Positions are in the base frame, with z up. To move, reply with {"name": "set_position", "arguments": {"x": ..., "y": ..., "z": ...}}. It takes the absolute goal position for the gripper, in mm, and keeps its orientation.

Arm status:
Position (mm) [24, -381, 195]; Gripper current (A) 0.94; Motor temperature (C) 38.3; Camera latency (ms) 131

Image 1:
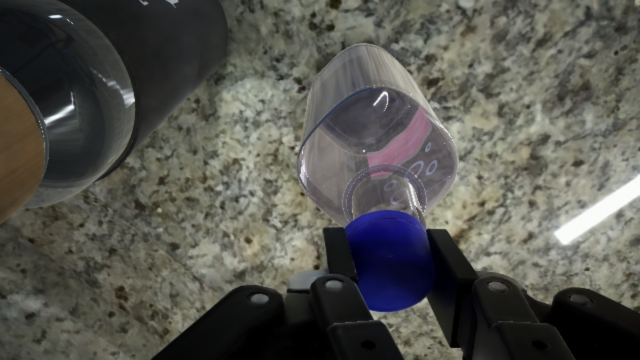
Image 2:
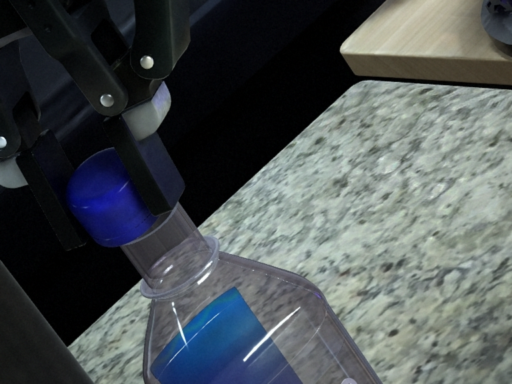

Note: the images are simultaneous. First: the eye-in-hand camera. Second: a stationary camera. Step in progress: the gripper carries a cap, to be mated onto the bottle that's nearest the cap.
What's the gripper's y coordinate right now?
-381
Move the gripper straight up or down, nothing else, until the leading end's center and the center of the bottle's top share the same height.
{"name": "set_position", "arguments": {"x": 24, "y": -381, "z": 189}}
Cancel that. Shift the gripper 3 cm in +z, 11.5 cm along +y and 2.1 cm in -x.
{"name": "set_position", "arguments": {"x": 3, "y": -266, "z": 225}}
